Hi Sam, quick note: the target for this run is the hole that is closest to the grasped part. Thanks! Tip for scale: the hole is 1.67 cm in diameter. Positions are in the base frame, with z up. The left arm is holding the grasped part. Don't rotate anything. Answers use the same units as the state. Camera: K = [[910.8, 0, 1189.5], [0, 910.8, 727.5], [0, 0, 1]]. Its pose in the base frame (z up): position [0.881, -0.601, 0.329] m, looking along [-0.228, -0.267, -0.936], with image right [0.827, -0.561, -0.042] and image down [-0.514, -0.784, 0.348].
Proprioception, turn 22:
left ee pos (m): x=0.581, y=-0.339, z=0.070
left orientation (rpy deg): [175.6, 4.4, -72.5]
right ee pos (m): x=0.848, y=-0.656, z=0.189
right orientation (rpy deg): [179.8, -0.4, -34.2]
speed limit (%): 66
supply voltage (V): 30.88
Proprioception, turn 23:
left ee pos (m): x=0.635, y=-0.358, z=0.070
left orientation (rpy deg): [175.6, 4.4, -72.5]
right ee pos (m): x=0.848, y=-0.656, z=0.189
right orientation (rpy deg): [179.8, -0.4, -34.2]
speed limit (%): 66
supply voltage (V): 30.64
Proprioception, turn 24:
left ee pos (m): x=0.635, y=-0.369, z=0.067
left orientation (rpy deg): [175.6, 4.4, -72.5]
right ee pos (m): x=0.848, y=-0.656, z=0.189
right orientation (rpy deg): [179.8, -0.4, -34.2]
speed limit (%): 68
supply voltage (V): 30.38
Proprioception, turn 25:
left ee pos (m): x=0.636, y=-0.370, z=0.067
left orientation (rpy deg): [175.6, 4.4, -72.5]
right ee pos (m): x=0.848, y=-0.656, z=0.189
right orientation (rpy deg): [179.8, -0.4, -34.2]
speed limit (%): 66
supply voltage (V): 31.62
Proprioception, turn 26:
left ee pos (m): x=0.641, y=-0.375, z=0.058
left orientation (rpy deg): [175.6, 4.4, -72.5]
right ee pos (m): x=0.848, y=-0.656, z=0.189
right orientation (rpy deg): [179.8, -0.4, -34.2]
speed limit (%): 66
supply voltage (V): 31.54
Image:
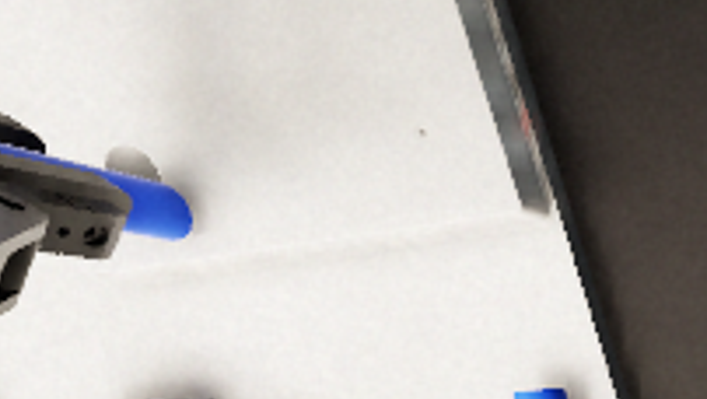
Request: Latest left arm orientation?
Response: [175.6, 4.4, -72.5]
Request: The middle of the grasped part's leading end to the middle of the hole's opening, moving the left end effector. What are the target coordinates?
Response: x=0.639, y=-0.362, z=0.055
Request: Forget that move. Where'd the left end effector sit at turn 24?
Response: x=0.635, y=-0.369, z=0.067
